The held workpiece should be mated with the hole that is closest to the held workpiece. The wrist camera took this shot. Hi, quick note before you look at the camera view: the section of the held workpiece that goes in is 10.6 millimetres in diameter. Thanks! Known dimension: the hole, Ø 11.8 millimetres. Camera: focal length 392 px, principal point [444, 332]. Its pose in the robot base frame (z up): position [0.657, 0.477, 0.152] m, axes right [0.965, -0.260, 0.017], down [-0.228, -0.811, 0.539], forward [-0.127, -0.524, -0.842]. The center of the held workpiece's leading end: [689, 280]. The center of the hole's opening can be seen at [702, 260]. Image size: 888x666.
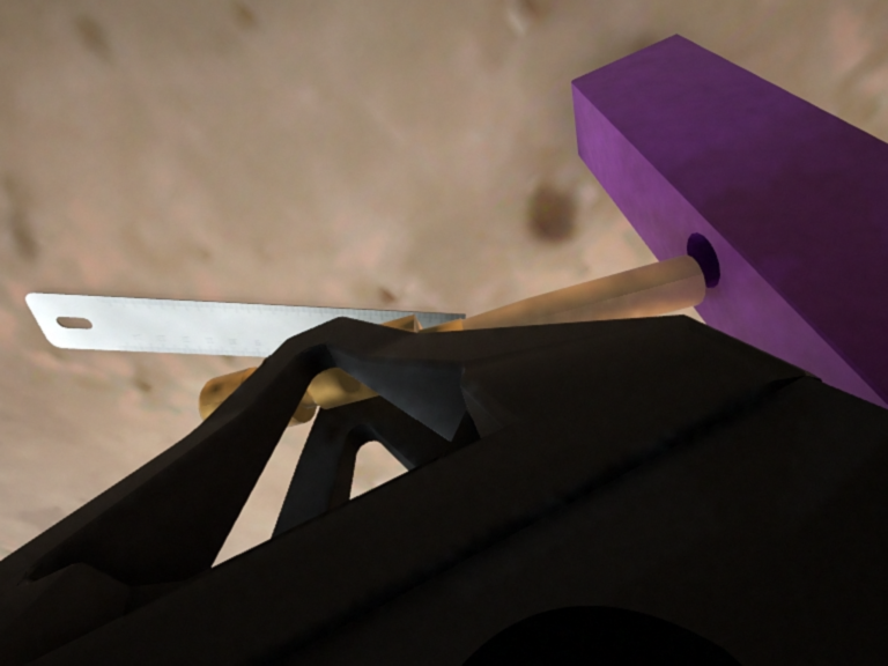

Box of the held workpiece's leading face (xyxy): [675, 254, 705, 304]
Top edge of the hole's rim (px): [692, 233]
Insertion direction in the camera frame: [0.93, -0.32, -0.19]
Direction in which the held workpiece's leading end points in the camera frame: [0.96, -0.26, -0.10]
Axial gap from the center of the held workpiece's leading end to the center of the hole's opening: 3.4 mm
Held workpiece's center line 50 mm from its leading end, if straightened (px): [462, 354]
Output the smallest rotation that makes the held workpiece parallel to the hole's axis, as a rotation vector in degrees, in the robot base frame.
[0, -2, 6]
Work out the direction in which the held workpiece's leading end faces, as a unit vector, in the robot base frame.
[1.00, 0.02, -0.04]
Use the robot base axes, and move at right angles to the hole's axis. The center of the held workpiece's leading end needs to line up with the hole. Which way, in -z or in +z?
-z
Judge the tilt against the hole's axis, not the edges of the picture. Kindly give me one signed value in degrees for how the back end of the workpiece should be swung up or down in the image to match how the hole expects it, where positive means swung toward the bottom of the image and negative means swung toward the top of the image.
+3°
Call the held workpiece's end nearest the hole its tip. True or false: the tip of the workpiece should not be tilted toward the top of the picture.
False
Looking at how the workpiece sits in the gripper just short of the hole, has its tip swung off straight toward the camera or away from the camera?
Its tip has swung 5° away from the camera.
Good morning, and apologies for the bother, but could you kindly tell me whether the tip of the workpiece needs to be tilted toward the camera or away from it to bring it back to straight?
Toward
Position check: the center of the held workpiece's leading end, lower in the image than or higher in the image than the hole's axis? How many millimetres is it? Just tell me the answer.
Lower, 2.9 mm
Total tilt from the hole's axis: 6°
